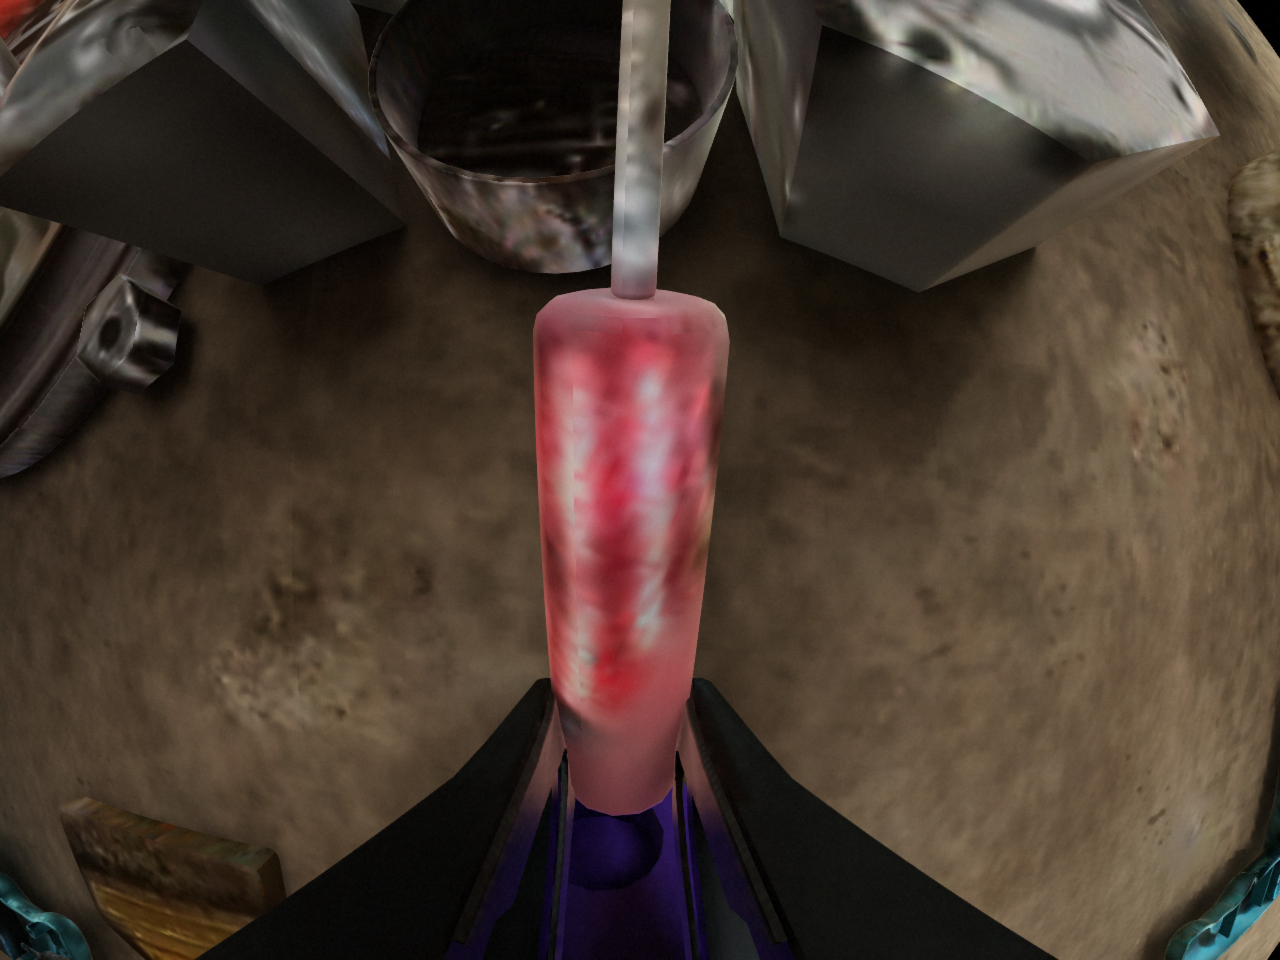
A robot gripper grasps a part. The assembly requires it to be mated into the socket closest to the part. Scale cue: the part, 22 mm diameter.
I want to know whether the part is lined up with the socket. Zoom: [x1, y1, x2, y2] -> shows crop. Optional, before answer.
[300, 270, 990, 960]
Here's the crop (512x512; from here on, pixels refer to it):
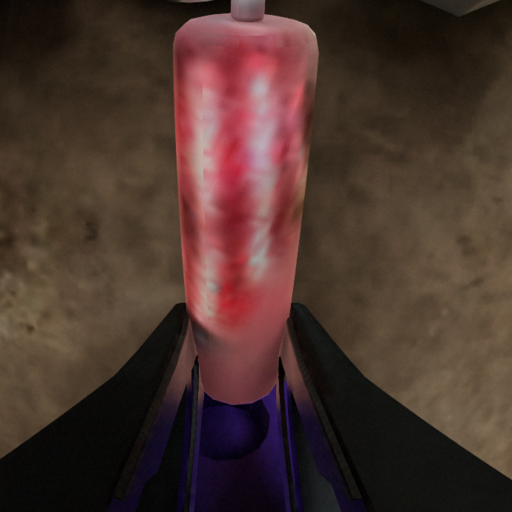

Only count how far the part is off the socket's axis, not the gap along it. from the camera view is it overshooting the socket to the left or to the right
to the right

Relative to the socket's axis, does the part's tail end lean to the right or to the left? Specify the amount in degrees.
1 deg left

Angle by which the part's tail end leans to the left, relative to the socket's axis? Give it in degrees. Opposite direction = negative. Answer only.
1

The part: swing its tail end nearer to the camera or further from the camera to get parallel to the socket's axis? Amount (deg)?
1 deg further

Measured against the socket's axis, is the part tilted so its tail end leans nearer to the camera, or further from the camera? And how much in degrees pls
1 deg nearer

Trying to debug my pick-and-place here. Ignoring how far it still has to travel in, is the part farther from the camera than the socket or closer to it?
Farther

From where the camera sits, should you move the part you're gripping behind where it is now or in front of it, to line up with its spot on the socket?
In front
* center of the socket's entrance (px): (223, 420)
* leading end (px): (236, 373)
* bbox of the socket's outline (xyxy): [176, 384, 269, 459]
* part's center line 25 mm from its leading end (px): (238, 307)
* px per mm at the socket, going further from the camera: 2.9
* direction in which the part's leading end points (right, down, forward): [-0.04, 0.89, 0.46]

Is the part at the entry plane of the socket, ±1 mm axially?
no
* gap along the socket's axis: 20.6 mm
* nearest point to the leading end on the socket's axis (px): (223, 380)
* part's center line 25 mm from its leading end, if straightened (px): (240, 306)
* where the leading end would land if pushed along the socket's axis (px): (234, 413)
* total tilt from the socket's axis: 1 deg
